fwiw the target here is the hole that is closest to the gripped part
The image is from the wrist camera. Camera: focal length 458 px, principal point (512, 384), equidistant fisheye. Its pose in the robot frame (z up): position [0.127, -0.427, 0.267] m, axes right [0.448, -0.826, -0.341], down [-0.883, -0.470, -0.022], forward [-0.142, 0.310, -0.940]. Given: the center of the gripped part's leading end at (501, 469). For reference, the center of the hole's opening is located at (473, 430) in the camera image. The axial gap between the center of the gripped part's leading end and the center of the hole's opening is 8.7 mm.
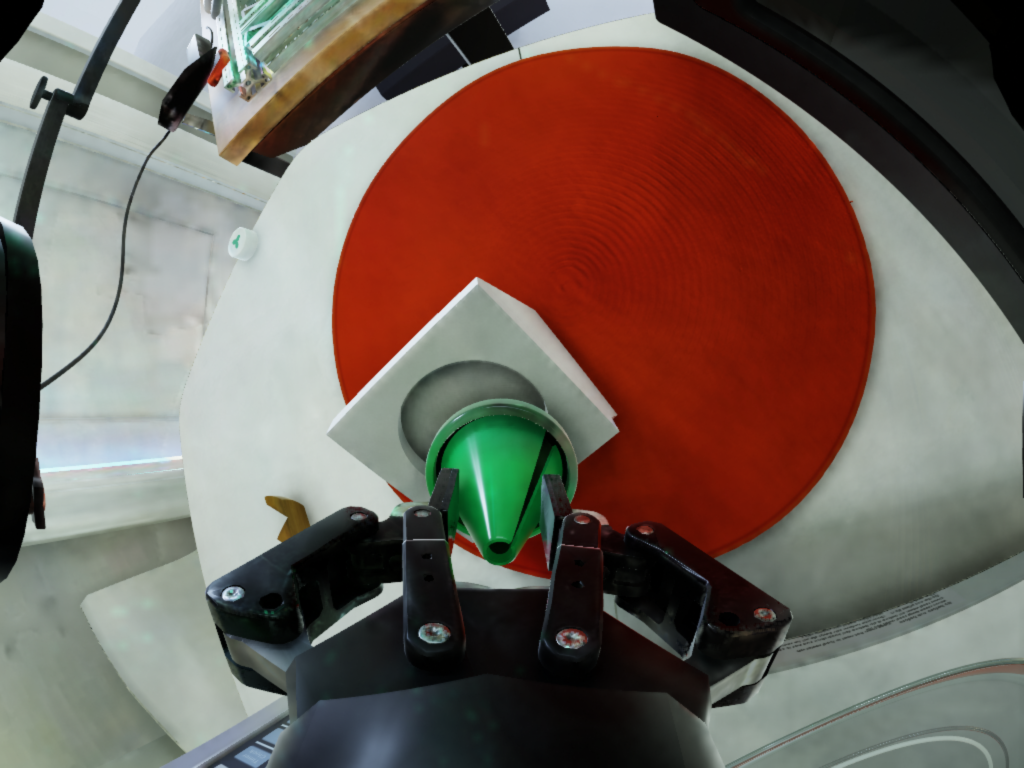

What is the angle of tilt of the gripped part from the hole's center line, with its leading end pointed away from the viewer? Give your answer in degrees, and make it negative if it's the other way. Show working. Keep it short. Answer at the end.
If it were straight, the gripped part would be seen about 36° from end-on
It's seen about 24° from end-on
Its back end leans 36 - 24 = 12° toward the viewer, so its leading end points away from the viewer
Answer: 12

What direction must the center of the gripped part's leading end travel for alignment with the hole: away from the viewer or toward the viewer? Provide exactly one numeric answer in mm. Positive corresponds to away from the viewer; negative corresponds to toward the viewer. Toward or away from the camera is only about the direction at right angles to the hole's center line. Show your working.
Leading end at (501, 469), hole at (473, 430)
Gap along the axis ≈ 8.7 mm
Pushed straight in, it lands at (500, 459)
Its miss has a component of 30.8 px away from the viewer
Scale that way ≈ 1.75 px/mm
Offset = 30.8 / 1.75 = 17.6 mm
Answer: -17.6

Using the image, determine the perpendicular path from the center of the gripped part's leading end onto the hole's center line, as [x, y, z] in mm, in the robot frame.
[8.8, 14.4, 12.3]

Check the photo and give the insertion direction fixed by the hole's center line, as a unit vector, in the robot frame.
[0.20, 0.56, -0.80]

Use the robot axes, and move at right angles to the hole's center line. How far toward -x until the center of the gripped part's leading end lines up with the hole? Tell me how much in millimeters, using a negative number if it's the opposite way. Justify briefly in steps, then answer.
Move to the right ≈ -11.3 mm, along [0.52, -0.76, -0.40]
Move away from the viewer ≈ -17.6 mm, along [-0.83, -0.33, -0.44]
x: -11.3 × 0.52 + -17.6 × -0.83 = 8.7 mm
Answer: -8.7

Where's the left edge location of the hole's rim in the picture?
(398, 437)

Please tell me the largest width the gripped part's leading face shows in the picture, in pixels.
147 px

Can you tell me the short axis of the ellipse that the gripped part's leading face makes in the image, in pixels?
134 px

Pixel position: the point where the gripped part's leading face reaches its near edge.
(496, 398)

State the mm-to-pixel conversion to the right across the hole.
2.1

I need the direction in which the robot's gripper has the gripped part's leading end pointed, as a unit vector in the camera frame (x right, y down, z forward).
[-0.01, -0.23, 0.97]

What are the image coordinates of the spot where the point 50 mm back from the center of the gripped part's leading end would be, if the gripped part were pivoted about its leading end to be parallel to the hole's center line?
(512, 545)

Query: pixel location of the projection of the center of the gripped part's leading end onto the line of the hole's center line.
(474, 440)
